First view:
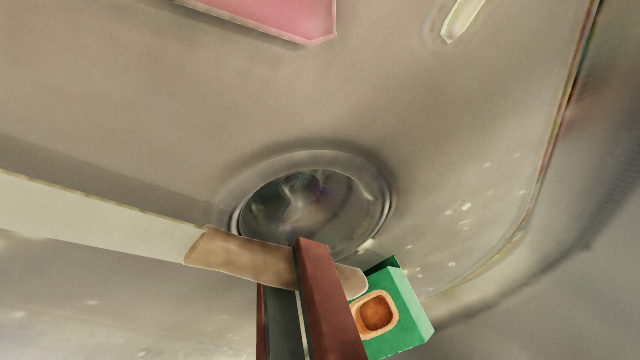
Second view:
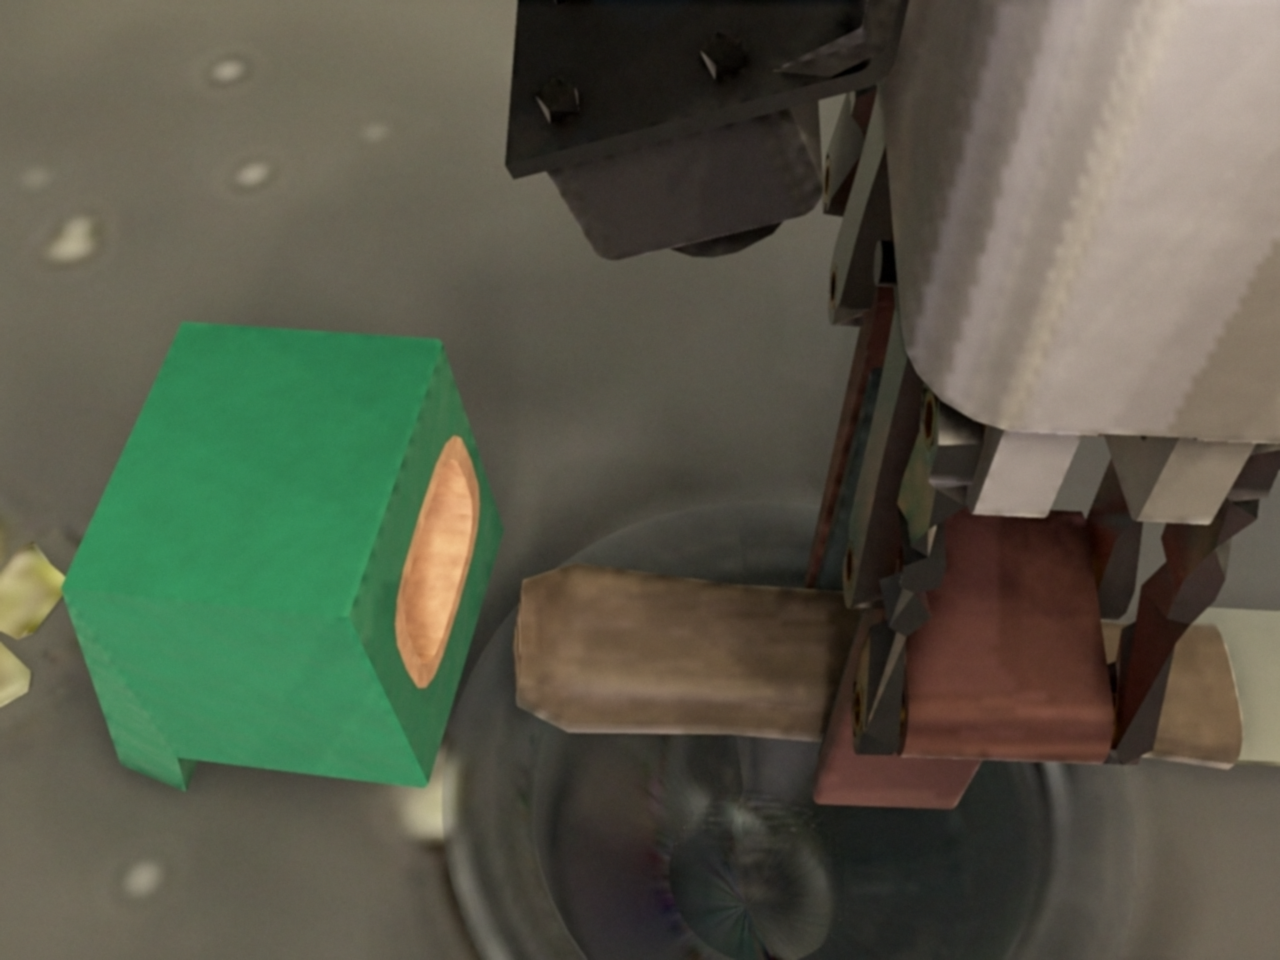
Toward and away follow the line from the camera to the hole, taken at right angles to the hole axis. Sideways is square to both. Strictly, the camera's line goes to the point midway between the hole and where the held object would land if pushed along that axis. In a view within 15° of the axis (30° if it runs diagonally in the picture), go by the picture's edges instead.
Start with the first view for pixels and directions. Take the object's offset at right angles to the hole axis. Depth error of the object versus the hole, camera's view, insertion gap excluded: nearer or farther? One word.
farther
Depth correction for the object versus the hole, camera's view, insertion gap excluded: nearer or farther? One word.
nearer
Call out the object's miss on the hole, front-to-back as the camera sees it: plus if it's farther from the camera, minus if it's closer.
+1.8 mm
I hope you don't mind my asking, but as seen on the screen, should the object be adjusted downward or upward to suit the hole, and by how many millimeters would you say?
Downward, 16.9 mm
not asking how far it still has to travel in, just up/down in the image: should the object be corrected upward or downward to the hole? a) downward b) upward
a
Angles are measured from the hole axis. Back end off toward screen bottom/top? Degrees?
Toward screen top, 11.8°
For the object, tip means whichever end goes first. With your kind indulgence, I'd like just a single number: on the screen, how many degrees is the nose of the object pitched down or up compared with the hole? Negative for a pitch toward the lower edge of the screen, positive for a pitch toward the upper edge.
-11.8°
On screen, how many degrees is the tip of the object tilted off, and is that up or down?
11.8°, down
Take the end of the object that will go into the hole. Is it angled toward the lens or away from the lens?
Toward the lens
